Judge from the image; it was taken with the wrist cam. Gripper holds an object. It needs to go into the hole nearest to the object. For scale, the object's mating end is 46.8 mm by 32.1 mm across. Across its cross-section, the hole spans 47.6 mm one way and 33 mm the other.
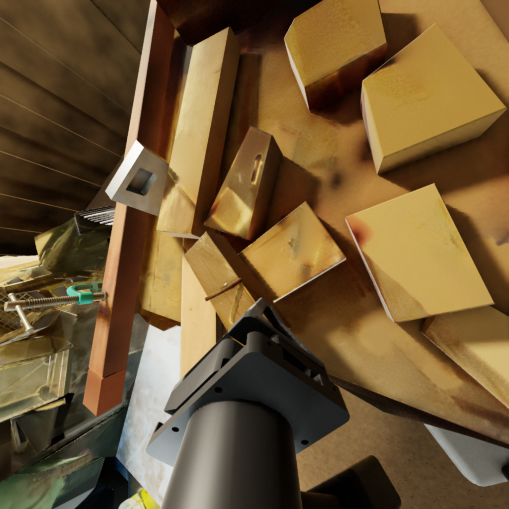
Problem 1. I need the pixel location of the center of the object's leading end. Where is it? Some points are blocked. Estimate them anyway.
[204, 245]
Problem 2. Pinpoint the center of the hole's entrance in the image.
[142, 182]
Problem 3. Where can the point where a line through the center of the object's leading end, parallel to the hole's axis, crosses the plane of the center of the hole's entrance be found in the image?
[141, 175]
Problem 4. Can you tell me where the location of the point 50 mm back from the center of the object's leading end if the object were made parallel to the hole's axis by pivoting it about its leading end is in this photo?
[228, 271]
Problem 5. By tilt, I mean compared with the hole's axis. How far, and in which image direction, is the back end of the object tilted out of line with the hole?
8.2° to the left
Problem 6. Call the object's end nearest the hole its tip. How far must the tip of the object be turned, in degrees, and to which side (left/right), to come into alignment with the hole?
8.2 degrees, left
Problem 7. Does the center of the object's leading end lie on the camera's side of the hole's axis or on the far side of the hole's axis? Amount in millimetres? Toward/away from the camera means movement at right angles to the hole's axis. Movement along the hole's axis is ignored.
camera's side, 10.9 mm
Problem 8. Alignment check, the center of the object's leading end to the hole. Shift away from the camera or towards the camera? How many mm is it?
away, 10.9 mm
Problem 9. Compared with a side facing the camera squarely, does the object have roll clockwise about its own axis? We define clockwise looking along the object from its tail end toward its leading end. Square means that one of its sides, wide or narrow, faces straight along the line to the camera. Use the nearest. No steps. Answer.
no
